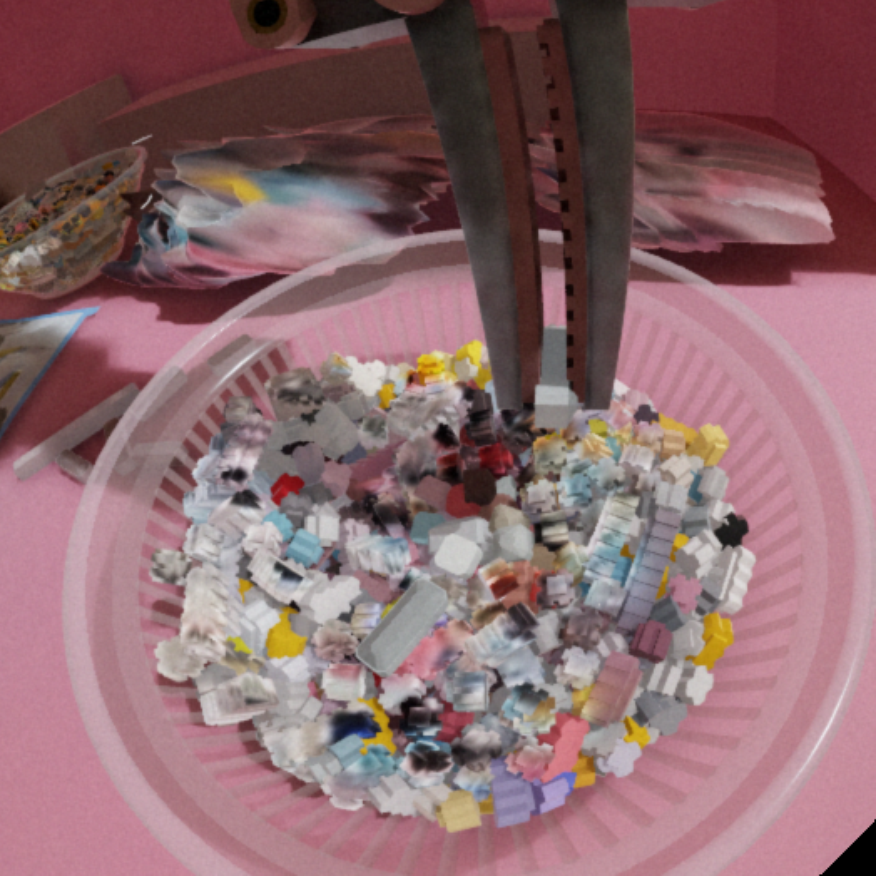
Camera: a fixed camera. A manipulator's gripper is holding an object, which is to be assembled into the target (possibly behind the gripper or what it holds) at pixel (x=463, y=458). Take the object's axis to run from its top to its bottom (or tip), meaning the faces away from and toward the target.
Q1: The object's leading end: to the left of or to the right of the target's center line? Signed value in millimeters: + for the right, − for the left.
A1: 16.1
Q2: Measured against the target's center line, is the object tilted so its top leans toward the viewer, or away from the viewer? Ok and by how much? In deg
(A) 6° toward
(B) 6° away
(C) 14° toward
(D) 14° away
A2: B
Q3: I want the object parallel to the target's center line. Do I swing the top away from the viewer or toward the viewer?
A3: Toward
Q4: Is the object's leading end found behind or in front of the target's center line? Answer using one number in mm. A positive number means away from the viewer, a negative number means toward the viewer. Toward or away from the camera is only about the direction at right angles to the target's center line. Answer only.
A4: 11.4
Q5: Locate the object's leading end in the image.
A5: (556, 391)
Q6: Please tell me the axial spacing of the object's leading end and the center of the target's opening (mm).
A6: 4.8
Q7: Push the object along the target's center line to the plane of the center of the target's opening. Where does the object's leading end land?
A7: (554, 409)
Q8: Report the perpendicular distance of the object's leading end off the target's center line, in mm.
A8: 19.7
